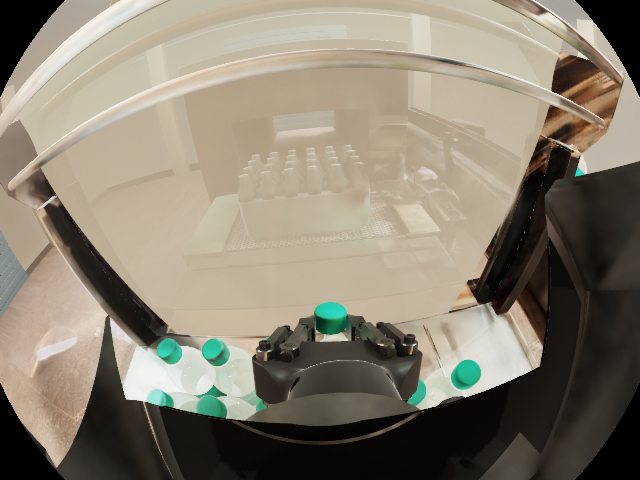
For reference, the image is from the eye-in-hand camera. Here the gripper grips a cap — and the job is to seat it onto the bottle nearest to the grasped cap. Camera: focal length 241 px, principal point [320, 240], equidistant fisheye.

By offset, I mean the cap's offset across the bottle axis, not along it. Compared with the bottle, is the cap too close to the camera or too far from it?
Too close
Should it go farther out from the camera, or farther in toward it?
Farther out from the camera, 4.1 mm.
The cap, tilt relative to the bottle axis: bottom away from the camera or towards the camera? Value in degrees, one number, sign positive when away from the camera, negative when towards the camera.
-19
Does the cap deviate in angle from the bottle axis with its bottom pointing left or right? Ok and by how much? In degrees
4 deg left
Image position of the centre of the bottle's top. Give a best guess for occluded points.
[334, 339]
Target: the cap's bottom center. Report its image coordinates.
[330, 324]
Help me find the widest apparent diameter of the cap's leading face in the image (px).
32
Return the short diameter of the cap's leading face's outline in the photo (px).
20
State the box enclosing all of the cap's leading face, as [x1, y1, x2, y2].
[314, 315, 346, 335]
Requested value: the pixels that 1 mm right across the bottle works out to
0.9
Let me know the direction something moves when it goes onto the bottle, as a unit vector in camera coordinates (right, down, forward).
[0.07, 0.79, 0.60]
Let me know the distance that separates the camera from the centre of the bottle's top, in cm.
26.8 cm
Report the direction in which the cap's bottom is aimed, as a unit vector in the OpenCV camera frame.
[0.01, 0.95, 0.31]
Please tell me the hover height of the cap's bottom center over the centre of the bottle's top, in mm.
37.0
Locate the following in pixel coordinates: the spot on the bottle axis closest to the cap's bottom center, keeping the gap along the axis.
[333, 321]
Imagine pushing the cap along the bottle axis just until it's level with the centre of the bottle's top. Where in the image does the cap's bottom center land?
[331, 342]
